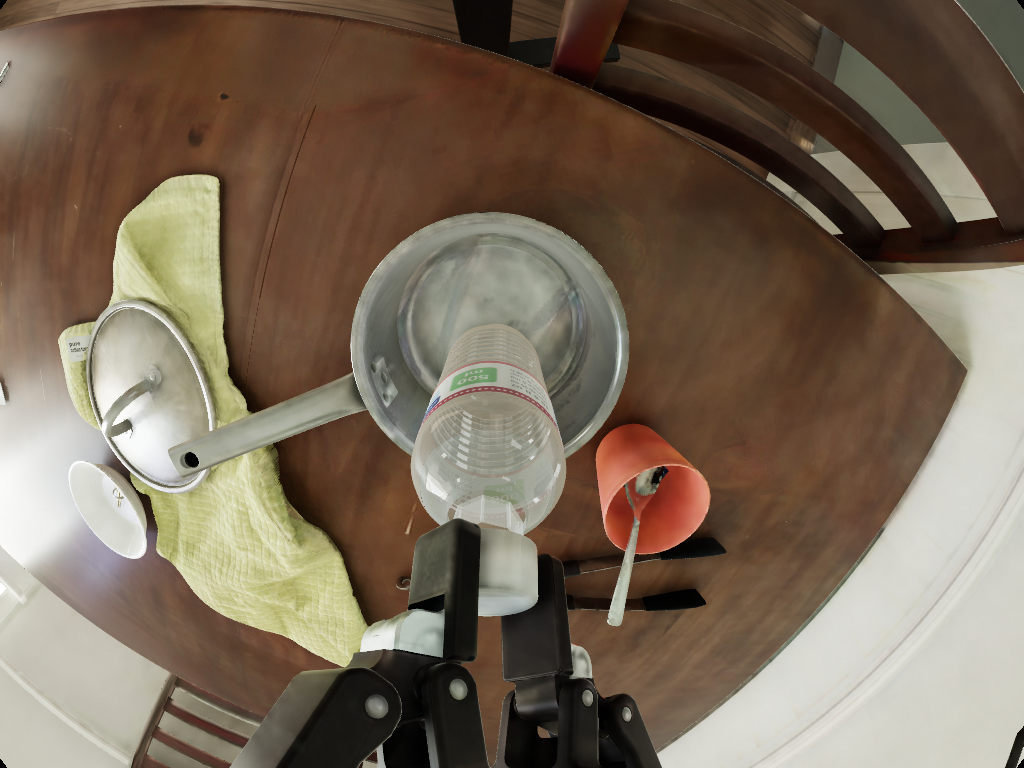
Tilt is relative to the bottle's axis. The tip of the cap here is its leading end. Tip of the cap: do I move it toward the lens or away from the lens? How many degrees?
Away from the lens, 23°

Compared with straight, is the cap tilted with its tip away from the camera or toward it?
It's tilted with its tip toward the camera.

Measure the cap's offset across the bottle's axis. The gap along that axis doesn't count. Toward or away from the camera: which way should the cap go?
Away from the camera
